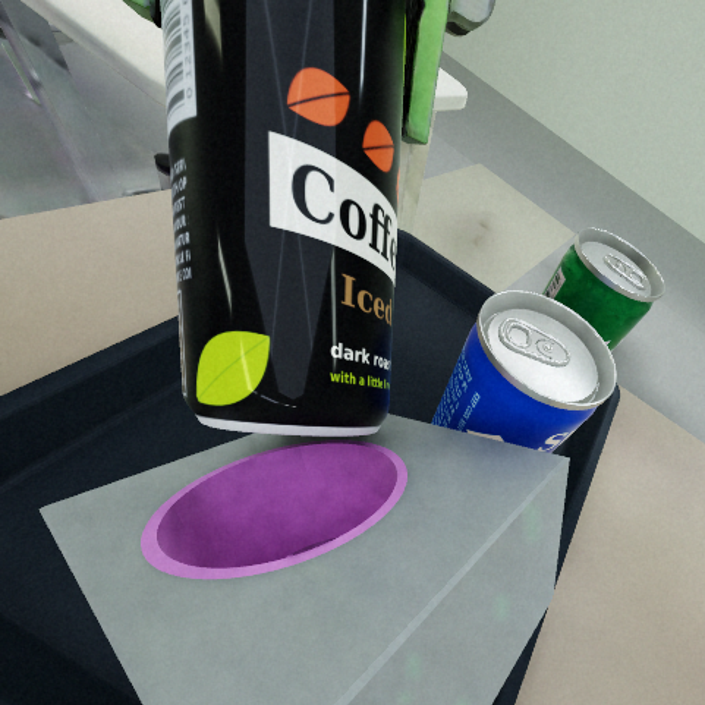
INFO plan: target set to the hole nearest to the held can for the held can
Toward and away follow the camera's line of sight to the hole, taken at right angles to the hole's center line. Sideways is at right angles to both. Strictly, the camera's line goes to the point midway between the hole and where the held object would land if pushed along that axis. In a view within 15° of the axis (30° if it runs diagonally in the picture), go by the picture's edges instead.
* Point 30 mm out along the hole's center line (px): (248, 373)
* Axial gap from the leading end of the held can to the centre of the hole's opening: 8.6 mm
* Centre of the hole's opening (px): (290, 489)
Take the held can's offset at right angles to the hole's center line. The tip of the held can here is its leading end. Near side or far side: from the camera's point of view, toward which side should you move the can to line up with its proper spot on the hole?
Near side
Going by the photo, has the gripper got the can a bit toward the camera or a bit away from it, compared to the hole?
A bit away from the camera, 20.4 mm.
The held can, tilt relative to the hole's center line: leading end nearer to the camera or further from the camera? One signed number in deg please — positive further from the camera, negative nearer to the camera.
-14
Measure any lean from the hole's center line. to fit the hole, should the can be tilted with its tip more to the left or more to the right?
right
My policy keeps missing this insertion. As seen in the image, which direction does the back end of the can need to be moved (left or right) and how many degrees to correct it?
Left, 16 degrees
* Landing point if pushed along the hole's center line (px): (306, 453)
